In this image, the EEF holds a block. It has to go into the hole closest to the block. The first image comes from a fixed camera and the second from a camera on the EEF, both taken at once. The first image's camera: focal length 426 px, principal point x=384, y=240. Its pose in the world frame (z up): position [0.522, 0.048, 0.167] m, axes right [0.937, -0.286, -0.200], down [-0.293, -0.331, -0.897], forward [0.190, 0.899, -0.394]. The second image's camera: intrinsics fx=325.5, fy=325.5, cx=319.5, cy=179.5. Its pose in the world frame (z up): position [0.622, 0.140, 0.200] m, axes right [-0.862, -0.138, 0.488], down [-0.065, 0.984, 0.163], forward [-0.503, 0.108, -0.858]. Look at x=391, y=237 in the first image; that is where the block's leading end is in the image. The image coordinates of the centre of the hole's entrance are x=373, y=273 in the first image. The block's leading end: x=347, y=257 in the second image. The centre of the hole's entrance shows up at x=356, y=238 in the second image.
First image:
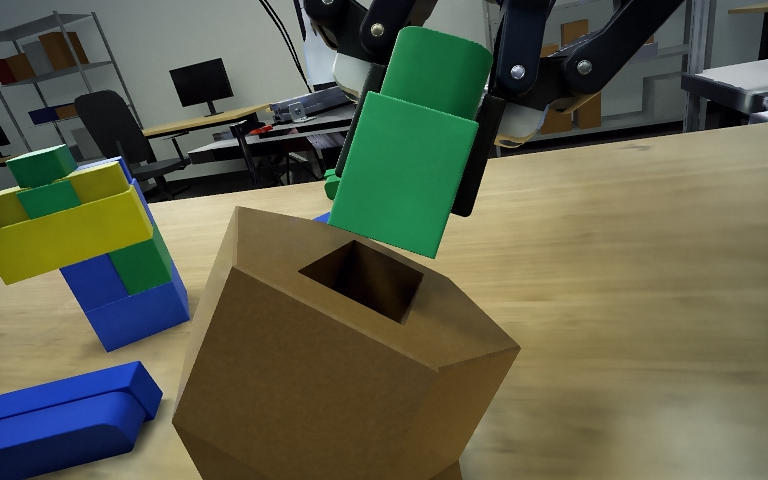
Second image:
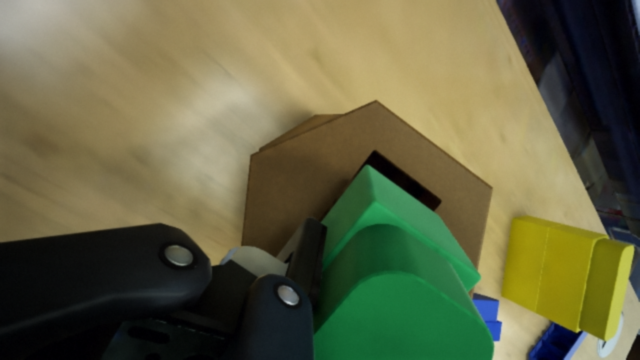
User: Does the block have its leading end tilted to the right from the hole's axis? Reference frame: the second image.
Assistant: No
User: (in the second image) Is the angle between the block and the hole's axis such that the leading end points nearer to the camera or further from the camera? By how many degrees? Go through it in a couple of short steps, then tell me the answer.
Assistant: If it were straight, the block would be seen about 19° from end-on
It's seen about 28° from end-on
Its back end leans 28 - 19 = 9° further from the camera, so its leading end points nearer to the camera
Answer: 9 deg nearer
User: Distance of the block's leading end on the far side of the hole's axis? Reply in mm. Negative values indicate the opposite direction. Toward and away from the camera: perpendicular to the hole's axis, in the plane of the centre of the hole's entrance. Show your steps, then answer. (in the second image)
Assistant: The second image: leading end at x=347, y=257, hole at x=356, y=238
The first image: leading end at x=391, y=237, hole at x=373, y=273
Let g be the gap along the axis, d the offset away from the second image's camera, and s the offset to the right in the second image
s ≈ -2.2 mm
In the second image it looks 7.1 mm out along the axis: 0.26 g + 0.96 d + 0.03 s = 7.1
In the first image it looks 13.5 mm out along the axis: 0.96 g + 0.25 d - 0.12 s = 13.5
Solving: g = 12.7 mm, d = 4.0 mm
Answer: 4.0
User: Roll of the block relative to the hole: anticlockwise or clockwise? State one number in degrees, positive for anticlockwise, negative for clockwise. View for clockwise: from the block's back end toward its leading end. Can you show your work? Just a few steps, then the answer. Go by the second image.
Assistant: Across its leading end, its midline runs from x=312, y=233 to x=382, y=281
Matched to the hole, that would run from x=313, y=232 to x=382, y=281
So it's rolled about 1° anticlockwise
Answer: 1
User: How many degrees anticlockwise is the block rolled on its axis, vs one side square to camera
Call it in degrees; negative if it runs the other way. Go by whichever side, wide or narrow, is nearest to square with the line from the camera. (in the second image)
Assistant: -35
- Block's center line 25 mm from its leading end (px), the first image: x=413, y=168
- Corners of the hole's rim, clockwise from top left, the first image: x=296, y=271, x=354, y=239, x=424, y=274, x=404, y=326
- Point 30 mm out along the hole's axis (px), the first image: x=411, y=192
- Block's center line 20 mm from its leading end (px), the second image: x=347, y=289
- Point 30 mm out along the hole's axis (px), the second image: x=353, y=264
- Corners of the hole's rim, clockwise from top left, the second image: x=374, y=148, x=442, y=200, x=339, y=322, x=277, y=272
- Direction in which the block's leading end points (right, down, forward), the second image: [0.10, -0.26, 0.96]
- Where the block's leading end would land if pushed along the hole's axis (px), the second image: x=349, y=247
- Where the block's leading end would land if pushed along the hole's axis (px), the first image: x=376, y=270
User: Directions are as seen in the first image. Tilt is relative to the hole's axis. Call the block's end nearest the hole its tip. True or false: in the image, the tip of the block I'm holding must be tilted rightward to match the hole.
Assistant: False
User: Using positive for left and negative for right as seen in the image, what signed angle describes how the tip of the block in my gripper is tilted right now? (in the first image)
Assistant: -7°
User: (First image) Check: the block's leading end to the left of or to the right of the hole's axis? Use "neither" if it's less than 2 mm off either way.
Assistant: neither
